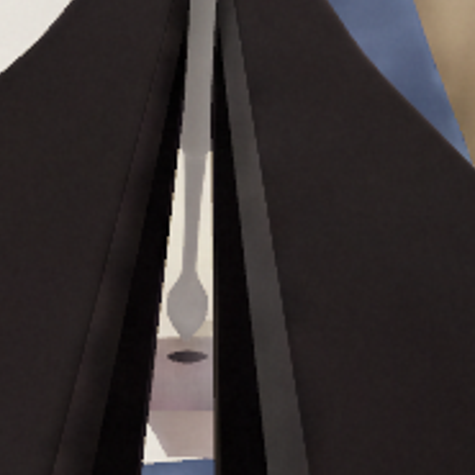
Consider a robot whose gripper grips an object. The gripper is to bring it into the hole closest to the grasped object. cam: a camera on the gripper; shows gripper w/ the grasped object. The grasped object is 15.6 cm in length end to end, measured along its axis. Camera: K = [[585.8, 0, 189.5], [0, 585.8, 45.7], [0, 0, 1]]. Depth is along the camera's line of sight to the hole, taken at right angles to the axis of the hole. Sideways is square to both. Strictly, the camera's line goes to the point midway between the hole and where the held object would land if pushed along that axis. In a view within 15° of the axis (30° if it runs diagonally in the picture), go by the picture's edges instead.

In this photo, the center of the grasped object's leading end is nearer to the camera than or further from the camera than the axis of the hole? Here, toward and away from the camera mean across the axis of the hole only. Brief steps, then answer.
Leading end at (185, 340), hole at (187, 356)
Gap along the axis ≈ 3.2 mm
Pushed straight in, it lands at (188, 347)
Its miss has a component of 8.4 px further from the camera
Scale that way ≈ 5.28 px/mm
Offset = 8.4 / 5.28 = 1.6 mm
So: Further
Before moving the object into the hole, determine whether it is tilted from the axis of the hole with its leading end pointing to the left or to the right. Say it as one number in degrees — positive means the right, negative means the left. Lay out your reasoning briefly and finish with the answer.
Leading end at (185, 340)
50 mm back along its center line: (196, 141)
If it were straight, that would be at (131, 182)
The difference has a component of 76.6 px to the right
At about 7.14 px/mm, that's 76.6 / 7.14 = 10.7 mm
Its back end leans asin(10.7 / 50) = 12° that way, so its leading end points to the left
So: -12
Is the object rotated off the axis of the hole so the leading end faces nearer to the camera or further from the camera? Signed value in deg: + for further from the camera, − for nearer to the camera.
-4
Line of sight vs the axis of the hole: 23 degrees
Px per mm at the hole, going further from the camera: 5.3
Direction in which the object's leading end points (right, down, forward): [-0.03, 0.85, 0.53]
